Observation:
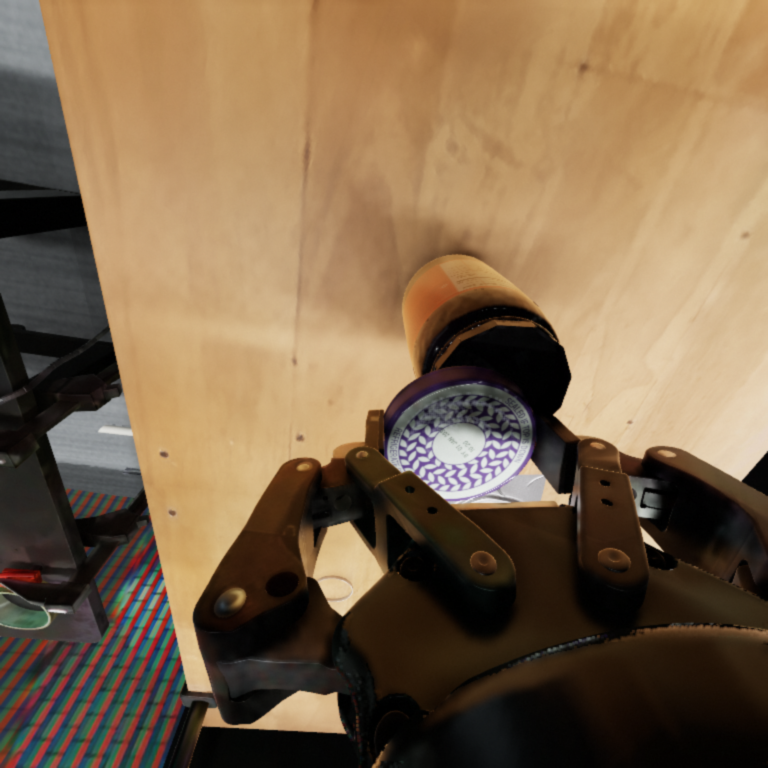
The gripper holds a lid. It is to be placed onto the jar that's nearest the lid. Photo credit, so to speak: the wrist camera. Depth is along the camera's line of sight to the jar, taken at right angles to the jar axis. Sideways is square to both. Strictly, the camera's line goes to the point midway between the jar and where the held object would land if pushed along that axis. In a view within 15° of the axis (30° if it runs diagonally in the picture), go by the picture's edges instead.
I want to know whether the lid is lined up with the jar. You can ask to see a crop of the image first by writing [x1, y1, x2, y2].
[250, 230, 660, 640]
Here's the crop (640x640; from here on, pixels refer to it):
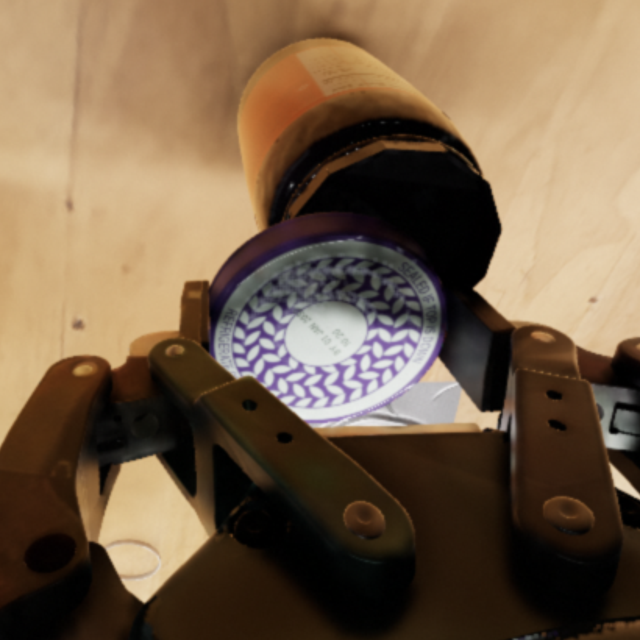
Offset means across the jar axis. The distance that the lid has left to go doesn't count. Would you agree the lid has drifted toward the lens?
No
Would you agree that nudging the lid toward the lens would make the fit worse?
No
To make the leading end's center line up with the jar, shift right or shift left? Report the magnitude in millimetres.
26 mm right
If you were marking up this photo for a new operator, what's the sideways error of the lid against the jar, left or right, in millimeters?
Left, 26 mm
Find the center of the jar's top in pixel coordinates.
(391, 249)
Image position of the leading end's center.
(319, 315)
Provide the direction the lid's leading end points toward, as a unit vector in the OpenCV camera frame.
[-0.03, -0.49, 0.87]
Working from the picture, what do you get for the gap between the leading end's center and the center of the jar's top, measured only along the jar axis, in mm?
7
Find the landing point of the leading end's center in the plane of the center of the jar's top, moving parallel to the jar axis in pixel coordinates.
(315, 301)
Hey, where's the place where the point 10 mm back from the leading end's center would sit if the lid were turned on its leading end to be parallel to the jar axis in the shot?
(326, 338)
